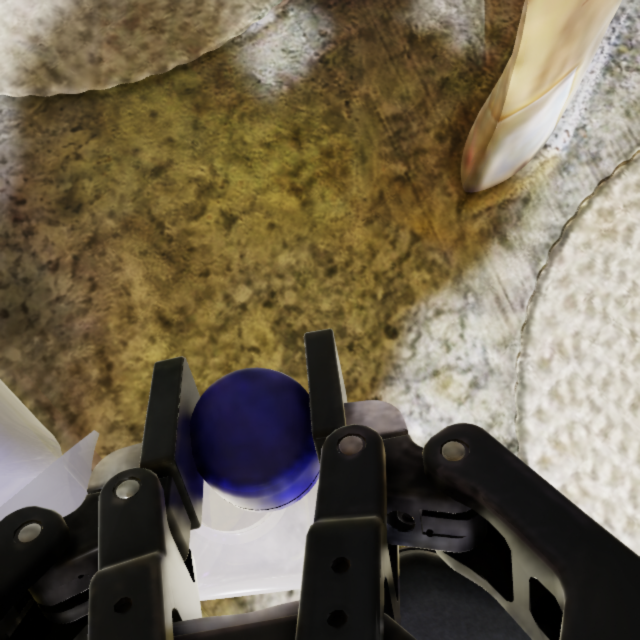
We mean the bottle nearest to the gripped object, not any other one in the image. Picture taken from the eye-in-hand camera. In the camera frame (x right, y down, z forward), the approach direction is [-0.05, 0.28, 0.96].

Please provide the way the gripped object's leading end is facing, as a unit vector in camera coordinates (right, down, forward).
[0.11, 0.40, 0.91]
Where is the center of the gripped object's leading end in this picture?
[265, 448]
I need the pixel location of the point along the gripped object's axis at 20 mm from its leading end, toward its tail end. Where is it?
[249, 427]
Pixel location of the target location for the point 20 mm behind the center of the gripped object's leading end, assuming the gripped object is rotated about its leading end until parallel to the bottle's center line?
[263, 438]
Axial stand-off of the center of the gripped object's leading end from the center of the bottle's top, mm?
Unclear from nearly end-on: probably 0 to 18 mm. A look from the side would help.
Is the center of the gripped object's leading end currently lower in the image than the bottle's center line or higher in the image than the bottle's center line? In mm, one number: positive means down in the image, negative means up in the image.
-6.4
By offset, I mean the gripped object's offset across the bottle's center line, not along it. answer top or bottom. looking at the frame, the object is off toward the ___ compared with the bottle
top
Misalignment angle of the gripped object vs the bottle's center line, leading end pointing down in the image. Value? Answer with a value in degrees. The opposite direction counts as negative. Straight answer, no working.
7
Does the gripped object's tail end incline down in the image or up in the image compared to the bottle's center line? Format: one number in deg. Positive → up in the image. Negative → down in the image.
7
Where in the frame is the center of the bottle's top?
[229, 476]
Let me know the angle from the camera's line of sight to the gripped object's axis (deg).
17 degrees
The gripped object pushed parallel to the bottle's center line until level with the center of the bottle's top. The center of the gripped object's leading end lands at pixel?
[265, 451]
